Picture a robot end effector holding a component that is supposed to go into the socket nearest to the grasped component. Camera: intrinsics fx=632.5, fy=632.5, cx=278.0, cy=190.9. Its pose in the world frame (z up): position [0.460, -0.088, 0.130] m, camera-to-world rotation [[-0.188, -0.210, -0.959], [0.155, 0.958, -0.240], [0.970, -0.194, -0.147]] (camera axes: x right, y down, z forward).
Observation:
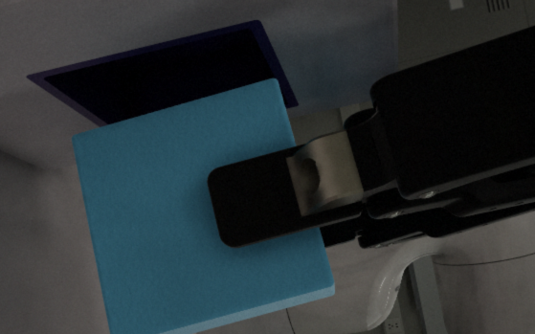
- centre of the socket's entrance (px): [180, 92]
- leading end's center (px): [195, 135]
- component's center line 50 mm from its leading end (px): [232, 285]
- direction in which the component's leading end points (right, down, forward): [-0.26, -0.94, 0.22]
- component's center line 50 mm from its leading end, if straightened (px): [215, 288]
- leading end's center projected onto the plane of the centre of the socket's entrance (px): [190, 95]

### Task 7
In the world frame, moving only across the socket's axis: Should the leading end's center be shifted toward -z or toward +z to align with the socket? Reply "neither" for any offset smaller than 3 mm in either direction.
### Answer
neither

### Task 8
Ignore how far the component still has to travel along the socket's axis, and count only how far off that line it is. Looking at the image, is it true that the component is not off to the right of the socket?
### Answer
No

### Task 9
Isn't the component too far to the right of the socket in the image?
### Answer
Yes

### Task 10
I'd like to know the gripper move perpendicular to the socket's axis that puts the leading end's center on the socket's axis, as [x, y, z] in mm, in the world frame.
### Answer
[3.9, 0.0, -2.1]

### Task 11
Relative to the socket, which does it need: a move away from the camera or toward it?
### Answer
toward

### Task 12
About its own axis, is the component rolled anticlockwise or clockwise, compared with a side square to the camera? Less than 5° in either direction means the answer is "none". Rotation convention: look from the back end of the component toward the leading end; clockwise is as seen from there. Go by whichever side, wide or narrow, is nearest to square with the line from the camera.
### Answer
anticlockwise

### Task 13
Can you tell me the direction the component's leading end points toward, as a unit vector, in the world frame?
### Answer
[0.04, -0.99, -0.10]

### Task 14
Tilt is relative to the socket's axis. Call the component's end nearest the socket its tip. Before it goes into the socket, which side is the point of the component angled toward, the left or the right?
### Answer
It's angled toward the left.

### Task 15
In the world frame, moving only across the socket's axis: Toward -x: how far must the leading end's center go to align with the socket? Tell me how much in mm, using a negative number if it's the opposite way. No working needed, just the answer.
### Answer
-4

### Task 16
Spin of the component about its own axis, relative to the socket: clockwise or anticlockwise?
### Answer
clockwise

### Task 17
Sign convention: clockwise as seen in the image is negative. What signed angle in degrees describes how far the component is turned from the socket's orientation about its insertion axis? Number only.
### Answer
-5
